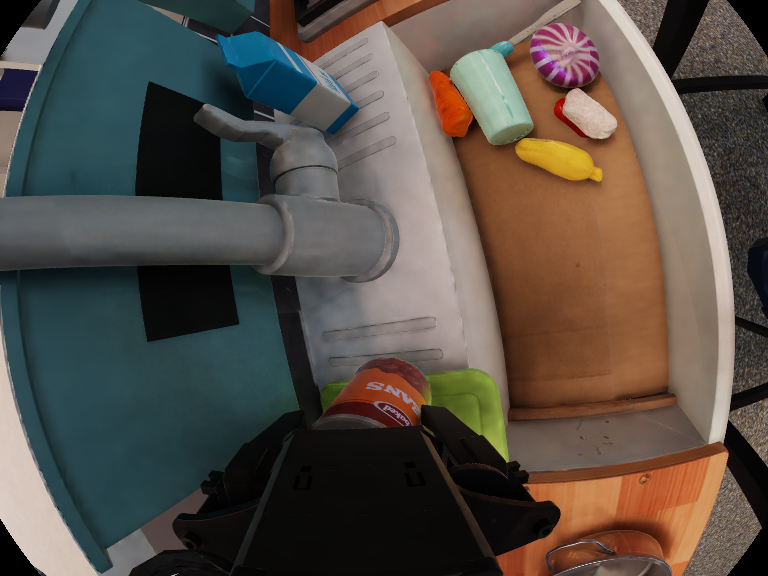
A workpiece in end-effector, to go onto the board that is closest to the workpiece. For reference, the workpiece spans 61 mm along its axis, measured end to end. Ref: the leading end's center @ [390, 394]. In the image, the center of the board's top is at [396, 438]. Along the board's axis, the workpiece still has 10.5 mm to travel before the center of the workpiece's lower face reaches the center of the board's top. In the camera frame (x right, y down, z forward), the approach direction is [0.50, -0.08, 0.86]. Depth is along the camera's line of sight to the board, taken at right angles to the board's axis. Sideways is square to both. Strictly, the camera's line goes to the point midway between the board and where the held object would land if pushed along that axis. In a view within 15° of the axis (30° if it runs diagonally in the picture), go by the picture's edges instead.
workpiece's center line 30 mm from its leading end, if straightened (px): [359, 417]
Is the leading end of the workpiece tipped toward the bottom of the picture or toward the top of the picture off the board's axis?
up
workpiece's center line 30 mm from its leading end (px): [376, 423]
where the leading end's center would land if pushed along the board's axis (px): [399, 387]
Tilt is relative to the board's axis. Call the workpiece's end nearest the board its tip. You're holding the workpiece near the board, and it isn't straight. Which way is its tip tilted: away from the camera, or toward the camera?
away
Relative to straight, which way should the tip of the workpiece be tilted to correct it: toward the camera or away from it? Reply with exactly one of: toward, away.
toward
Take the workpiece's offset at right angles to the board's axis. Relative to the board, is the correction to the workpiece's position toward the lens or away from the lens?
Away from the lens
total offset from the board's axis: 35 mm
